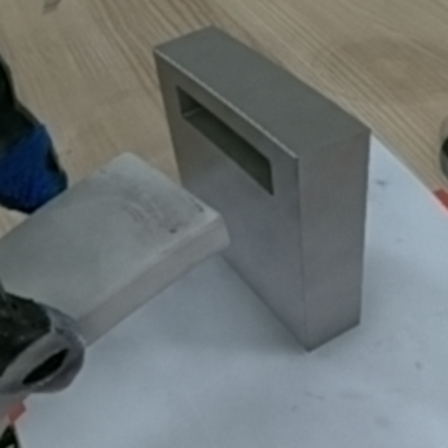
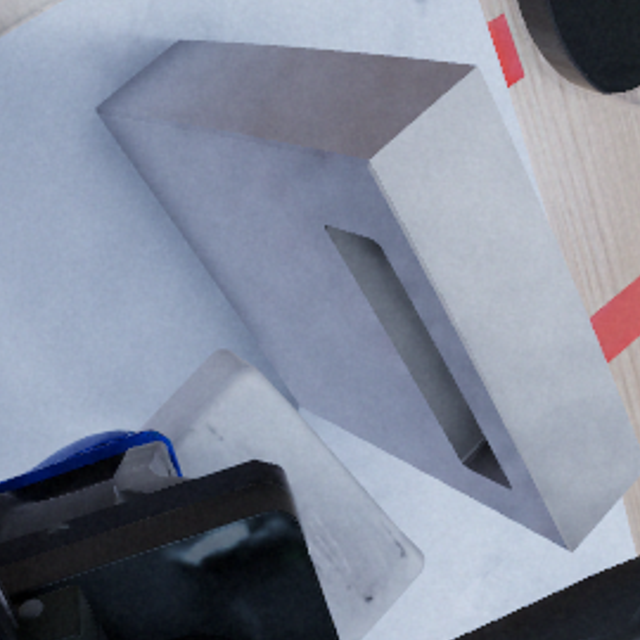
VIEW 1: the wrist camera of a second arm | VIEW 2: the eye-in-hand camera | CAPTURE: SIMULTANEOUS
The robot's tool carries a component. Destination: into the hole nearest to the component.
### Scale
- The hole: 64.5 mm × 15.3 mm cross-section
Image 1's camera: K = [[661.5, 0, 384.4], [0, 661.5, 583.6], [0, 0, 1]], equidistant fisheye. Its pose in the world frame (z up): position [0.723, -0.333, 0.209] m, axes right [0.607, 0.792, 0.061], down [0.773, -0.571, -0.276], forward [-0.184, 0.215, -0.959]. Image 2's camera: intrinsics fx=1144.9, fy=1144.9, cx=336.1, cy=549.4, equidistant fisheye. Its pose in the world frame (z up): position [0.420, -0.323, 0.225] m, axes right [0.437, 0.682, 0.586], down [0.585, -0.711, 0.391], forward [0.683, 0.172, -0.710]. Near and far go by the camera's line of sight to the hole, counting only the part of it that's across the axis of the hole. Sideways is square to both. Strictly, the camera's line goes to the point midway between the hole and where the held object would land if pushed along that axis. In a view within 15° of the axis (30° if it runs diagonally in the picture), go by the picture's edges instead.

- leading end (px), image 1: [178, 191]
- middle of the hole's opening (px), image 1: [221, 135]
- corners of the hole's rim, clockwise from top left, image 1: [175, 83], [270, 160], [274, 197], [181, 116]
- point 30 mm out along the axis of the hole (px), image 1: [138, 173]
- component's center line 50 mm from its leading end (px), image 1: [48, 281]
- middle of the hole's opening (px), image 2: [426, 366]
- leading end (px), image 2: [336, 458]
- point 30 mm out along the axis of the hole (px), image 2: [311, 483]
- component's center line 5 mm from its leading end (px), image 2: [317, 478]
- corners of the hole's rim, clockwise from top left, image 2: [321, 223], [377, 240], [515, 492], [463, 466]
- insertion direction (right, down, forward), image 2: [0.68, -0.71, 0.17]
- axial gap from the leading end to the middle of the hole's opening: 21.1 mm
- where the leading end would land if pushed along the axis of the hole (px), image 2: [412, 381]
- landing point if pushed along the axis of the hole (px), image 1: [234, 164]

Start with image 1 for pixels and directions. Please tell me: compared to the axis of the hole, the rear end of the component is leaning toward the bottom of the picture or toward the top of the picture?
down

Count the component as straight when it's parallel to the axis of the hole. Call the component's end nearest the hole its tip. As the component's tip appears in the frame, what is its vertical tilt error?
Tip tilted up

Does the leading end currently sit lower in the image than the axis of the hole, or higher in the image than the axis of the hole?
lower

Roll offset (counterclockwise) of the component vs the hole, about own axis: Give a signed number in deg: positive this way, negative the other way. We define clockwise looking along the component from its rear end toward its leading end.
4

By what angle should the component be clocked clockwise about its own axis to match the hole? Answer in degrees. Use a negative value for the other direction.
4
